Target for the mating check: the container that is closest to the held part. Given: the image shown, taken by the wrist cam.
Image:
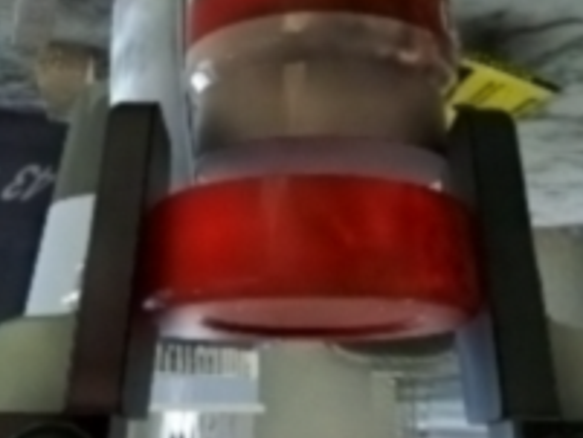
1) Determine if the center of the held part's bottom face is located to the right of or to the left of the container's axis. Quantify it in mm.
left, 1.9 mm
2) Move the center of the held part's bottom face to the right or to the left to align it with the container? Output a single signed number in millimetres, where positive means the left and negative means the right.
-1.9
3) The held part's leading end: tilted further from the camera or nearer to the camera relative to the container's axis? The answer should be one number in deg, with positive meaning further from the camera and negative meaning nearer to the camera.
+2
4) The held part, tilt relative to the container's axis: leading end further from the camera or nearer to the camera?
further
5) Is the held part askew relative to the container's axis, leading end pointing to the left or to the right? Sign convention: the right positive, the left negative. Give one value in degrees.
-1
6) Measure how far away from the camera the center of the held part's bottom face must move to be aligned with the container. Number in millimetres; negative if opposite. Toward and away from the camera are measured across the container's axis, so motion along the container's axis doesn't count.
+10.4
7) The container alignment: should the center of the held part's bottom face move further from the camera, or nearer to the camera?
further
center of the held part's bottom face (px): [308, 218]
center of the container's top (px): [321, 172]
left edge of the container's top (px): [193, 172]
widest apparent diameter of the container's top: 258 px
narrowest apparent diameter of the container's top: 66 px
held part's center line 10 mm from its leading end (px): [309, 295]
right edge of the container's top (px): [450, 173]
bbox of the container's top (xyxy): [194, 135, 451, 201]
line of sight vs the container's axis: 76°
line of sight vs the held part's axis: 76°
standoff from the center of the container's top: 9.0 mm
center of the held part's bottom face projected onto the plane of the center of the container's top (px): [308, 154]
